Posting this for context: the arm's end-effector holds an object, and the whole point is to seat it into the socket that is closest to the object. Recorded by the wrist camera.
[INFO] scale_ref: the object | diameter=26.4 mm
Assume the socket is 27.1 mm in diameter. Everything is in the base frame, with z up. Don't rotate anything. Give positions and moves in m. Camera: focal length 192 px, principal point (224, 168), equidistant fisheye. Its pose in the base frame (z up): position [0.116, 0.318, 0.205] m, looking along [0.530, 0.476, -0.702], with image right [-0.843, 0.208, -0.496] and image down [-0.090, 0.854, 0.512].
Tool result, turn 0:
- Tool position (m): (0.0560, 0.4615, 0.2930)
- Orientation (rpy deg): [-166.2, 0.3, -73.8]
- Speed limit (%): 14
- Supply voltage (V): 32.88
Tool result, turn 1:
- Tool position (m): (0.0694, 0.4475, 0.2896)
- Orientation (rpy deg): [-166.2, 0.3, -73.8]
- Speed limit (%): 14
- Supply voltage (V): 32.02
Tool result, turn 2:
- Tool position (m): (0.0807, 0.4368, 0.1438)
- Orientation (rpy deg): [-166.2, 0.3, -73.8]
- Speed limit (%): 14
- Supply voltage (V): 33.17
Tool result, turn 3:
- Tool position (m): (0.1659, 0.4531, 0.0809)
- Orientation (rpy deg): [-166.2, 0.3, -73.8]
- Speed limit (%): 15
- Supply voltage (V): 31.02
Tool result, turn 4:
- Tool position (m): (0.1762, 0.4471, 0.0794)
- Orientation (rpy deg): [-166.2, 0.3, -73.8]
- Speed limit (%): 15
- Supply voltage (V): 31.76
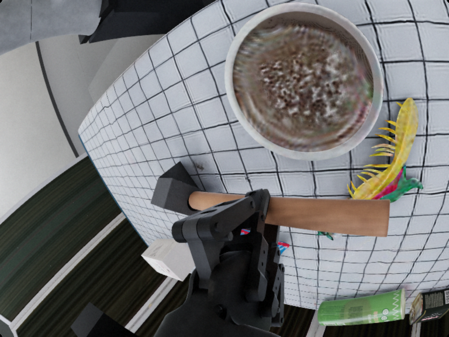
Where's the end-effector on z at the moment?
0.0794 m
